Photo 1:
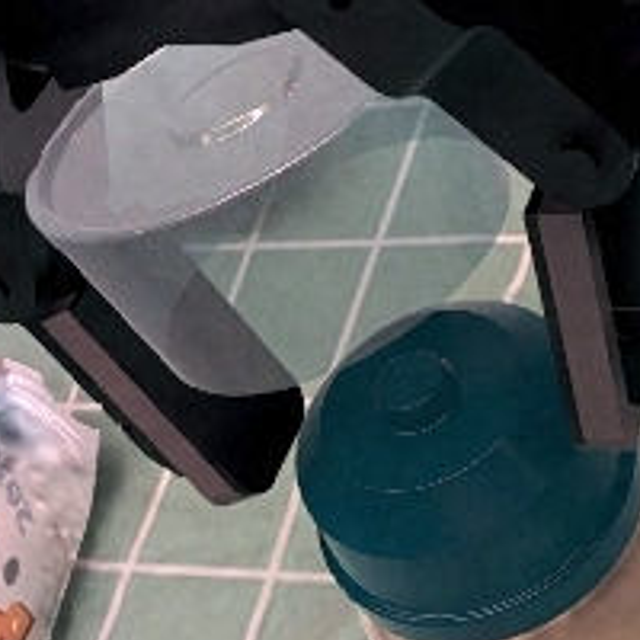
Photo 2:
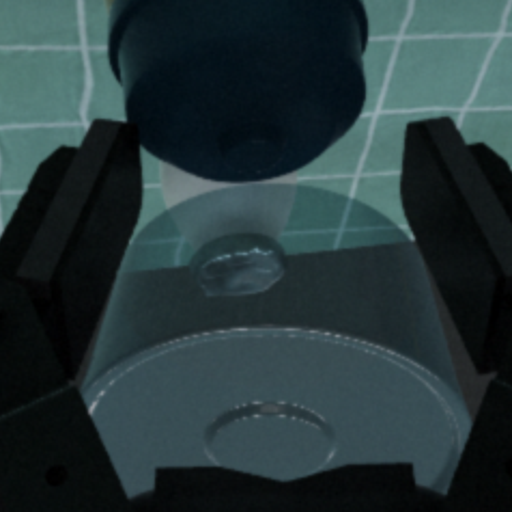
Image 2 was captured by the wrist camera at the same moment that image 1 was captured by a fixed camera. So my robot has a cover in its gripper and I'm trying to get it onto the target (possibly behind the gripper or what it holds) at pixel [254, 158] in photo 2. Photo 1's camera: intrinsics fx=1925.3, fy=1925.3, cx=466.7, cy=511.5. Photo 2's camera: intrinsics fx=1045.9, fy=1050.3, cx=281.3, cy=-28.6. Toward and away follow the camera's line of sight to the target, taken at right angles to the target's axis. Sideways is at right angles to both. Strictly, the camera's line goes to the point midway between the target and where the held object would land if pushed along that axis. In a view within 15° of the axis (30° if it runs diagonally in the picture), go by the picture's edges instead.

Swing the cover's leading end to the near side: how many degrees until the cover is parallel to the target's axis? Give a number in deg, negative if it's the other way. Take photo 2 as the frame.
14
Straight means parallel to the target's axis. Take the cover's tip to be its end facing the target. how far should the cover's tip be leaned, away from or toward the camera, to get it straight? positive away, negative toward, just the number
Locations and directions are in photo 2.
-14°
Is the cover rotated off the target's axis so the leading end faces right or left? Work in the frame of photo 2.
right
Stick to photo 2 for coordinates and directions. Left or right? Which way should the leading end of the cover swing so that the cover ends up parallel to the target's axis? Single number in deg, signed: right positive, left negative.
-7
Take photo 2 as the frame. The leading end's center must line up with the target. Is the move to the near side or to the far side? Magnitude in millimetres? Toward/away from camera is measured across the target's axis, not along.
0 mm
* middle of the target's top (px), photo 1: [409, 379]
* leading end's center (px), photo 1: [334, 260]
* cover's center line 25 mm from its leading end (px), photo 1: [233, 94]
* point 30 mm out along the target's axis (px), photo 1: [316, 235]
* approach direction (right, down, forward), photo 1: [0.35, 0.52, 0.78]
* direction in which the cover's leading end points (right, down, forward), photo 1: [0.43, 0.69, 0.59]
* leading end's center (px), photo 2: [272, 293]
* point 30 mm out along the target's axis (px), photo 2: [277, 327]
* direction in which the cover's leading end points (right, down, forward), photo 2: [0.00, -0.56, 0.83]
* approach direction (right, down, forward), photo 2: [-0.13, -0.73, 0.67]
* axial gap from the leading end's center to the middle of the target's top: 25 mm
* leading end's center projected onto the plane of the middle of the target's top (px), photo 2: [254, 156]
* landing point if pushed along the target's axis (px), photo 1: [409, 377]
